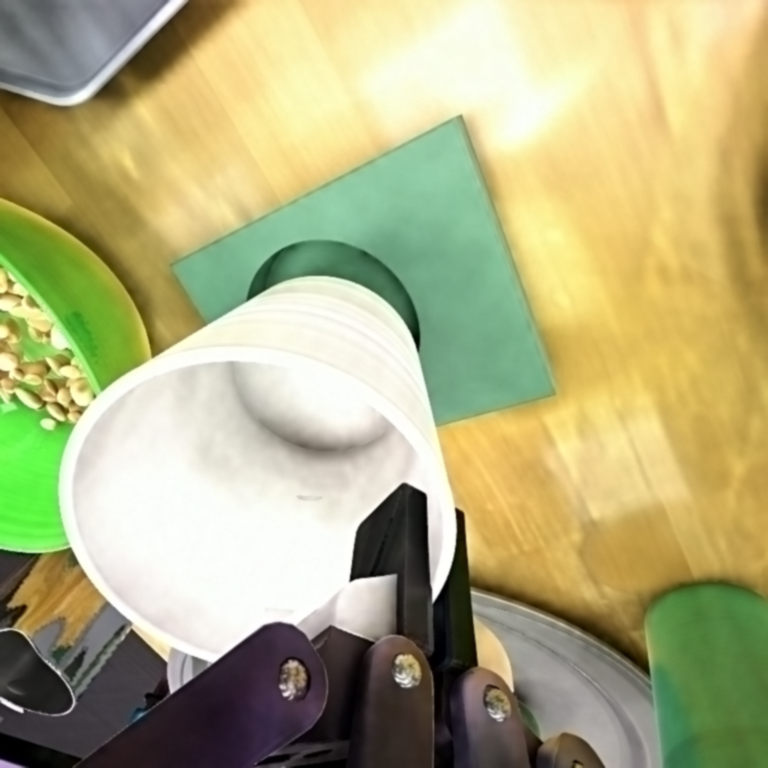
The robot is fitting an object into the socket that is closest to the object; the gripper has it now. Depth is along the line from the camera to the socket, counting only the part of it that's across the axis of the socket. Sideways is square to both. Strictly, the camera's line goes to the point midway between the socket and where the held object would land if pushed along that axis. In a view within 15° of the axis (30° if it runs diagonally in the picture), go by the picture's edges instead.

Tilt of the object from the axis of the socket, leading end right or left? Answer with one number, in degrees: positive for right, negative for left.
-5
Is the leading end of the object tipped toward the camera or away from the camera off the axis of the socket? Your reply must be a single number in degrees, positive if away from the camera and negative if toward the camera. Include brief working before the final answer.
Leading end at [324, 370]
50 mm back along its center line: [294, 446]
If it were straight, that would be at [260, 463]
The difference has a component of 29.3 px toward the camera
At about 2.95 px/mm, that's 29.3 / 2.95 = 9.9 mm
Its tail end leans asin(9.9 / 50) = 11° that way, so its leading end points away from the camera
Final answer: +11
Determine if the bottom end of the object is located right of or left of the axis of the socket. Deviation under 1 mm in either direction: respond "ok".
right
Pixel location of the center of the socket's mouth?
[330, 331]
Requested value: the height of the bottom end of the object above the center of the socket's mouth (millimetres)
23.3 mm
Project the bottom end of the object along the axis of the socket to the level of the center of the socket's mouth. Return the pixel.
[343, 342]
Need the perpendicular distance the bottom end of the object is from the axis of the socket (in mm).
6.4 mm
